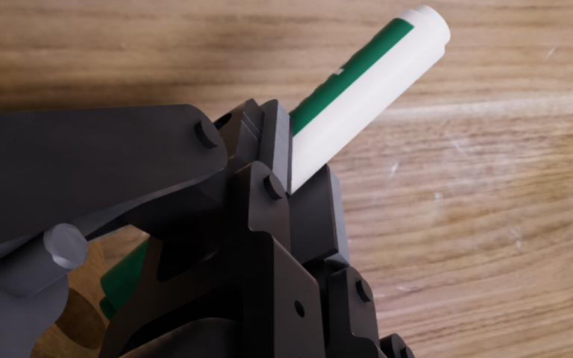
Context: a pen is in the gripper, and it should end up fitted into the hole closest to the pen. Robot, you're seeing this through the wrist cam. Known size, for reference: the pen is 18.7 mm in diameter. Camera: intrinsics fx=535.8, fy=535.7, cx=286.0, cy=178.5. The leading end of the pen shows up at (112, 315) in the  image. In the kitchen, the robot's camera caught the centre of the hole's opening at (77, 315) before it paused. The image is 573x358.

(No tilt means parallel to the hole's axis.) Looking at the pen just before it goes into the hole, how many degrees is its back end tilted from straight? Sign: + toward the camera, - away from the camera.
-6°

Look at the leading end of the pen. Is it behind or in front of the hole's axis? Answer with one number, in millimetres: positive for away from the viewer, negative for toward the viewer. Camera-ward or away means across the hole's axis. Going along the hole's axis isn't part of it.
0.6

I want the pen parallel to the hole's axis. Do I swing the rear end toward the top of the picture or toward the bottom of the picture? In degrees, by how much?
2 deg down

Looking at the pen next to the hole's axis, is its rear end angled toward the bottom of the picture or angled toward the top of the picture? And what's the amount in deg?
2 deg up

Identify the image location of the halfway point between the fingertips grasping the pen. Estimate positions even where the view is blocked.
(275, 169)

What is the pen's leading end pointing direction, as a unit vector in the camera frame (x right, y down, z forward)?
[-0.74, 0.67, -0.07]

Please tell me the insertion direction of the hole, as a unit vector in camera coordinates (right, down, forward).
[-0.76, 0.65, 0.03]

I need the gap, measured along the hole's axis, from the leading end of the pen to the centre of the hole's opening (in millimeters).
6.7

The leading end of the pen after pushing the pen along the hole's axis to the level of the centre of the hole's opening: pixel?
(92, 332)

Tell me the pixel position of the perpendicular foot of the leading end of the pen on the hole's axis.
(96, 298)

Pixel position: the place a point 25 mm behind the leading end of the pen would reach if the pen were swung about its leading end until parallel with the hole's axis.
(185, 252)

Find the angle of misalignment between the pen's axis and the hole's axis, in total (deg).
6
